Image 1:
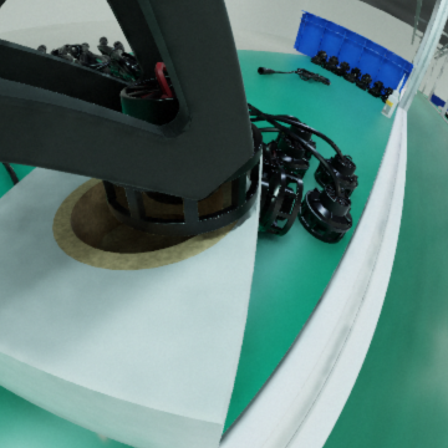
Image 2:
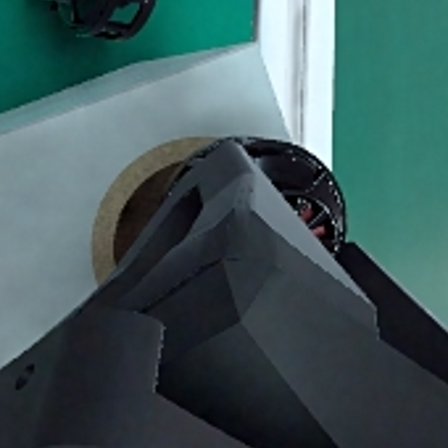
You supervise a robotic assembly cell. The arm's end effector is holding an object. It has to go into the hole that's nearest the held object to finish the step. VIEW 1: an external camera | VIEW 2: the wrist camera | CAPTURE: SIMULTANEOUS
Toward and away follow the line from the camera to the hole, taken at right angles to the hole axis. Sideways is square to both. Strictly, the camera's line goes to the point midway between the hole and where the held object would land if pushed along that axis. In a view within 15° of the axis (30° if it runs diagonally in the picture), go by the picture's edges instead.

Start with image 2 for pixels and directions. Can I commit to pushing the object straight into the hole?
Not yet. Swing the object's back end 3° toward the viewer, pivoting on its leading end. Move the object 9.3 mm toward the bottom of the picture and 3.7 mm toward the viewer. Then push it straight in.
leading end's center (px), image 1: (182, 185)
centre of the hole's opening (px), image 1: (145, 200)
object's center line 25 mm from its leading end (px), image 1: (170, 89)
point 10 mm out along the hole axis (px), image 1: (138, 166)
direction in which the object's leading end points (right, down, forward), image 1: [0.15, 0.74, 0.66]
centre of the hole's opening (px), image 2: (202, 246)
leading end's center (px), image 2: (239, 220)
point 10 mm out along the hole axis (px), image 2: (216, 255)
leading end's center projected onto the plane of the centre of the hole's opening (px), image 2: (235, 218)
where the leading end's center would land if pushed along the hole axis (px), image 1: (183, 196)
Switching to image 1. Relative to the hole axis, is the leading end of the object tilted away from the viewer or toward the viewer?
away
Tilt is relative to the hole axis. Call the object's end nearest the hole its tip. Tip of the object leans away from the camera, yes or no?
Yes
